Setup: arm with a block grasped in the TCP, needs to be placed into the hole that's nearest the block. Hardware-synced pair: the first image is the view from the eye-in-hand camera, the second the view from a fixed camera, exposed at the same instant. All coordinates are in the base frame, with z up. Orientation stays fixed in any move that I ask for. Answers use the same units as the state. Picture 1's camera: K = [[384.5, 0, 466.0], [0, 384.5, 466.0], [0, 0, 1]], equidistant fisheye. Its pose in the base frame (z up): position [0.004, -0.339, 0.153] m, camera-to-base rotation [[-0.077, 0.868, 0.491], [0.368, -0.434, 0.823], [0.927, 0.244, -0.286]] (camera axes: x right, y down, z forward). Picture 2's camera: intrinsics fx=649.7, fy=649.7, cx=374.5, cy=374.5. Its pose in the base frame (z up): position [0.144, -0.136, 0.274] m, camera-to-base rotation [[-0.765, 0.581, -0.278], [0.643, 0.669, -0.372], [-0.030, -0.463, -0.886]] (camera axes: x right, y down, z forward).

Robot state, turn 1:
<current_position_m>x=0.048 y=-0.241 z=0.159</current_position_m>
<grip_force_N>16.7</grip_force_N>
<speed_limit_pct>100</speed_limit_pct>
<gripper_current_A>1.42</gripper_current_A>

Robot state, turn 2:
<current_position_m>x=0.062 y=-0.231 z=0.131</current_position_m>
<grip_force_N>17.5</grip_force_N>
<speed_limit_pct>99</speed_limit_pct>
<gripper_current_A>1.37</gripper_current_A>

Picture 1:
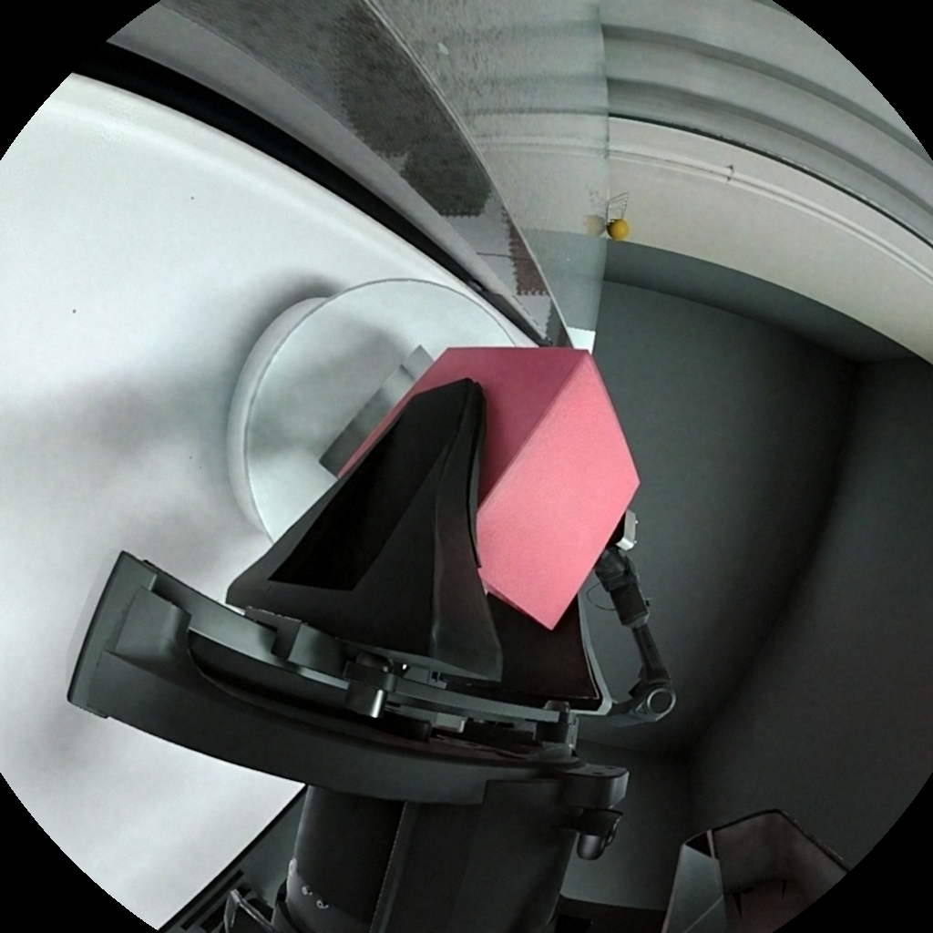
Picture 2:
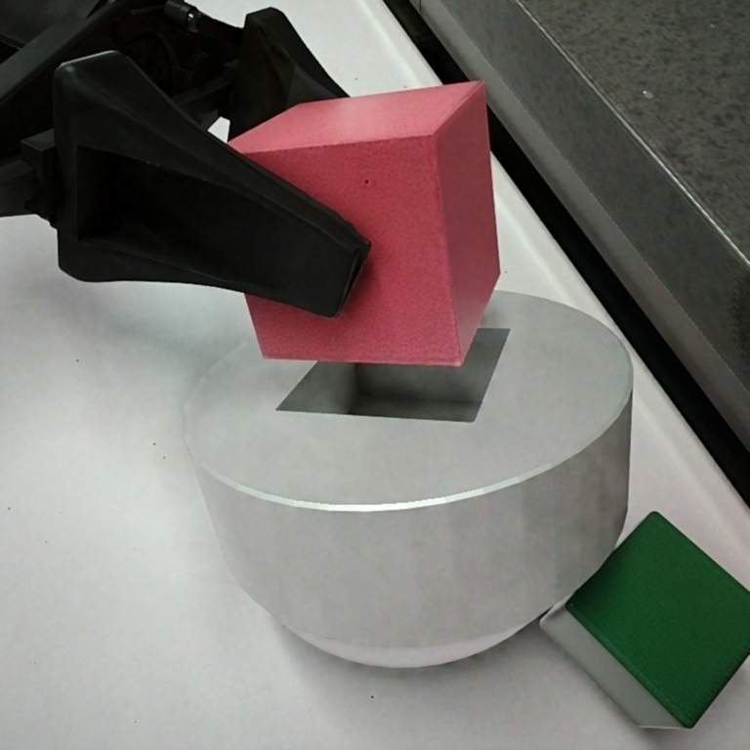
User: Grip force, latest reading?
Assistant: 17.5 N
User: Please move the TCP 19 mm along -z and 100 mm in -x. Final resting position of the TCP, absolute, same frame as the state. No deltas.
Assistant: x=-0.038 y=-0.231 z=0.112
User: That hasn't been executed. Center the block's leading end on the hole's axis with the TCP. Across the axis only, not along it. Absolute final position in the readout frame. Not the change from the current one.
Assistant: x=0.061 y=-0.230 z=0.131
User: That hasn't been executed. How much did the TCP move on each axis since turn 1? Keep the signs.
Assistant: x=0.014 y=0.010 z=-0.028
